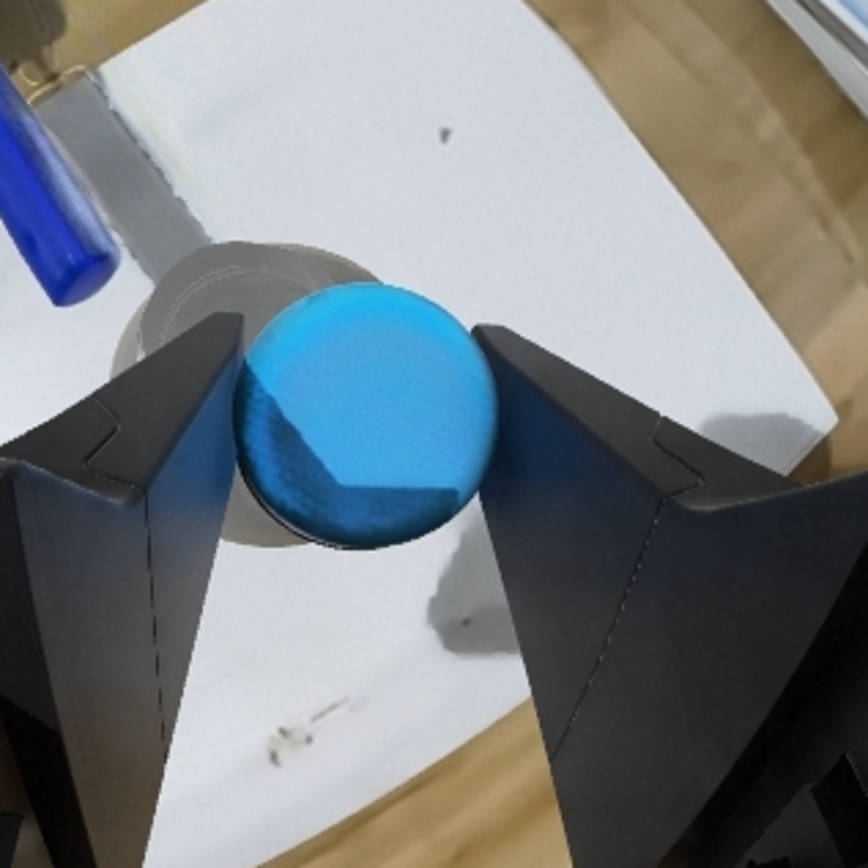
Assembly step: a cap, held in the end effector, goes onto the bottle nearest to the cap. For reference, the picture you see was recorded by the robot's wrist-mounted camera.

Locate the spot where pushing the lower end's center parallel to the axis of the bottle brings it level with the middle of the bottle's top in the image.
[353, 431]
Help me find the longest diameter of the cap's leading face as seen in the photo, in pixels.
242 px
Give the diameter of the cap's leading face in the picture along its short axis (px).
236 px
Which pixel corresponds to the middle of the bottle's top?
[235, 330]
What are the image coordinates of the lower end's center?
[354, 429]
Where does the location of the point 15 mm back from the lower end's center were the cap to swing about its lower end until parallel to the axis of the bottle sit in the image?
[360, 419]
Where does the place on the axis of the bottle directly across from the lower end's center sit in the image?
[233, 325]
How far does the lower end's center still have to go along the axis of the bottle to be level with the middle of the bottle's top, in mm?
Can't tell exactly from nearly end-on: probably 0 to 9 mm. A side view would help.
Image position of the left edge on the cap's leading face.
[231, 428]
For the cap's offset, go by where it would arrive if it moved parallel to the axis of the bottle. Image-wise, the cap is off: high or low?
Low
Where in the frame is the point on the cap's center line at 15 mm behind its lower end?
[371, 412]
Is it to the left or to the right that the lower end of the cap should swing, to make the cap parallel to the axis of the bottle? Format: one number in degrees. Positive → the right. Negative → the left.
+4
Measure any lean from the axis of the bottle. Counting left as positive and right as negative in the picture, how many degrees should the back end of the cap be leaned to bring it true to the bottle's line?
4°
